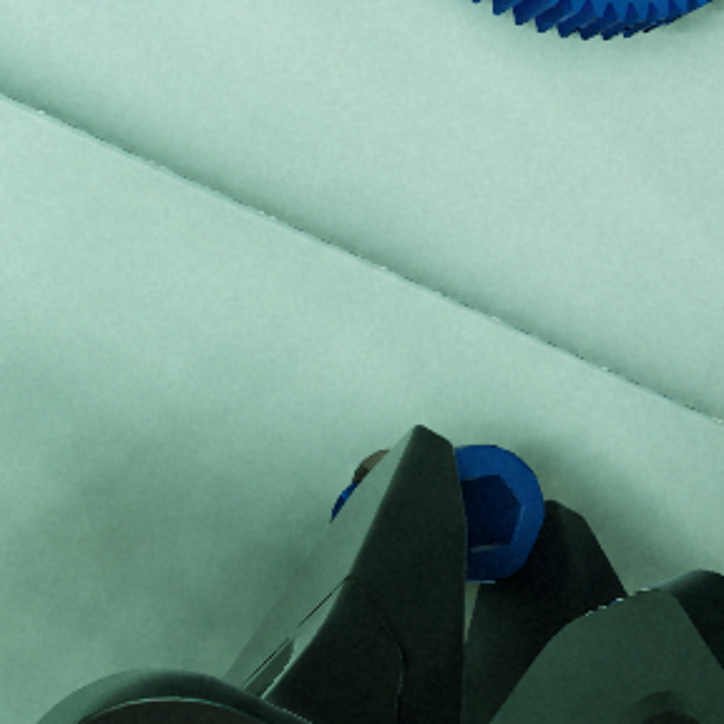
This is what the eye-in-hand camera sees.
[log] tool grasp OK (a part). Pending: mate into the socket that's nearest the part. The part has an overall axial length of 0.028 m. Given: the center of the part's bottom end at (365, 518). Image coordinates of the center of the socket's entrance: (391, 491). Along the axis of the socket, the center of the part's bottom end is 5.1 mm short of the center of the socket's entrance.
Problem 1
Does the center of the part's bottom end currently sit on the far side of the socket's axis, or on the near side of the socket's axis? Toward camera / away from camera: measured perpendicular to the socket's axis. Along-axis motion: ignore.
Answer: Near side

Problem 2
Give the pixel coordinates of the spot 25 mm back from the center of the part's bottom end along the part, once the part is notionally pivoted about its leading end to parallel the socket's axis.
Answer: (465, 505)

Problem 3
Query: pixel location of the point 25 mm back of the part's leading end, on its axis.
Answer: (470, 513)

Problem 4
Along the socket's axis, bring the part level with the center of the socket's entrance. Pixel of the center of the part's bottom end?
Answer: (347, 520)

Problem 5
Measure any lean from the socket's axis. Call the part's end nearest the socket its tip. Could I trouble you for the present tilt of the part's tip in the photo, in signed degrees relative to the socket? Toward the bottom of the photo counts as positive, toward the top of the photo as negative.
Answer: -2°

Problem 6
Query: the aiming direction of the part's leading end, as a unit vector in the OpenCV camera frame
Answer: [-0.52, 0.16, 0.84]
